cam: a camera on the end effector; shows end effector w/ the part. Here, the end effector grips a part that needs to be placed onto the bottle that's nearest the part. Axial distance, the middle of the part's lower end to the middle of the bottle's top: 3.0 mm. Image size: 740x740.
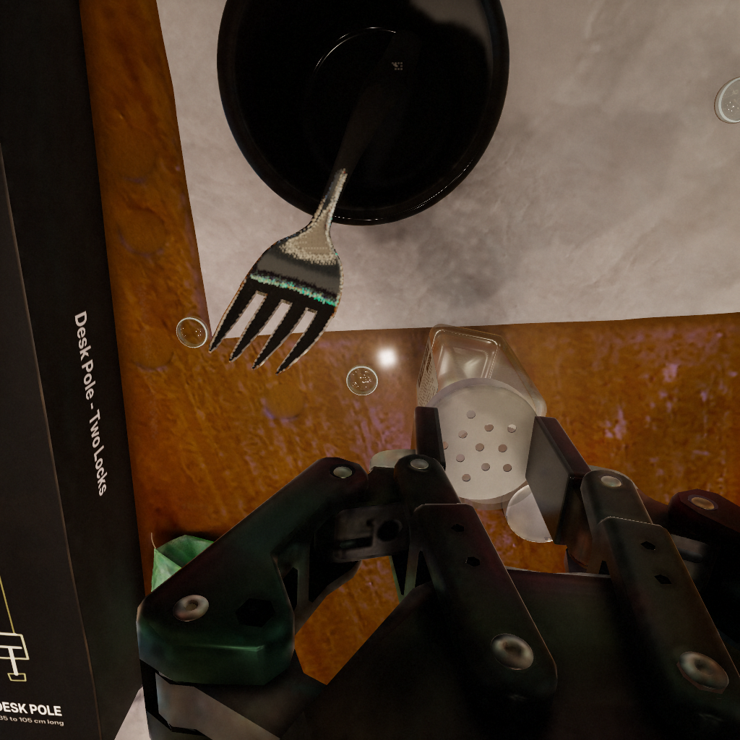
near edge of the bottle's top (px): (477, 419)
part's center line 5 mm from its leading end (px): (478, 440)
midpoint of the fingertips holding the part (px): (479, 436)
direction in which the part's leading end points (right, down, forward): [0.05, -0.27, 0.96]
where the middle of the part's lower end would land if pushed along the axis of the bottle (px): (475, 430)
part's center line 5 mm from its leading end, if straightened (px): (478, 441)
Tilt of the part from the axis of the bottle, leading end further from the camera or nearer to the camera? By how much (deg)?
5° further
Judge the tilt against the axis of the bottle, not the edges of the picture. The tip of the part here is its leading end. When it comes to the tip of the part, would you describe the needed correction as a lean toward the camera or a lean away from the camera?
Toward
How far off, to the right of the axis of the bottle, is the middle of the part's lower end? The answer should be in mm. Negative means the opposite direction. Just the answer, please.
-2
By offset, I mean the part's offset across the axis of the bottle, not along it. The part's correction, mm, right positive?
2 mm
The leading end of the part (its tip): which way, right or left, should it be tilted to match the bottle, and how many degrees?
Right, 2°
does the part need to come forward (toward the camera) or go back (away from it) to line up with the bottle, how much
back, 15 mm
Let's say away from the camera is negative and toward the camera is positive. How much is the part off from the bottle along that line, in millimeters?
+15 mm
